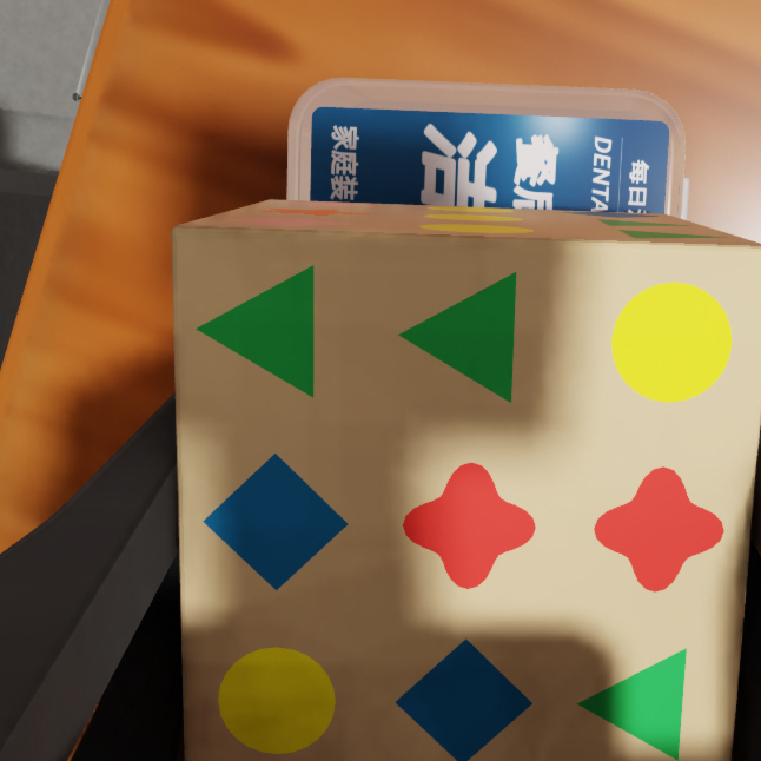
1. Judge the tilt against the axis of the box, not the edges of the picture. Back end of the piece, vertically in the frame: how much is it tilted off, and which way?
5°, down
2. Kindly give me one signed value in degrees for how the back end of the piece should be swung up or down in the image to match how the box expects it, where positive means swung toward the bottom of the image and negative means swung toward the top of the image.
-5°
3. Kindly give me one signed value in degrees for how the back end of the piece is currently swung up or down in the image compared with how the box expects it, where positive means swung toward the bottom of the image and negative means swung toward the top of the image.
+5°
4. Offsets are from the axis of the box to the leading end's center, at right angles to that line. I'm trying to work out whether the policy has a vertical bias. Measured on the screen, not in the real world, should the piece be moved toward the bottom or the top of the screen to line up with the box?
Top
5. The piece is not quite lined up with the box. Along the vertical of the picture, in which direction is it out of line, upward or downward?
Downward
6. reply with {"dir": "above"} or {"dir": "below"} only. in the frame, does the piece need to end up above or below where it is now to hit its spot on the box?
{"dir": "above"}
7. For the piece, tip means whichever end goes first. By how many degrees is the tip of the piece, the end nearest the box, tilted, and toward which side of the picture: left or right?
6° to the left
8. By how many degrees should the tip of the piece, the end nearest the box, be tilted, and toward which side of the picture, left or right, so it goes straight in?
6° to the right
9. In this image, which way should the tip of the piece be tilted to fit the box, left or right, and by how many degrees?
Right, 6 degrees
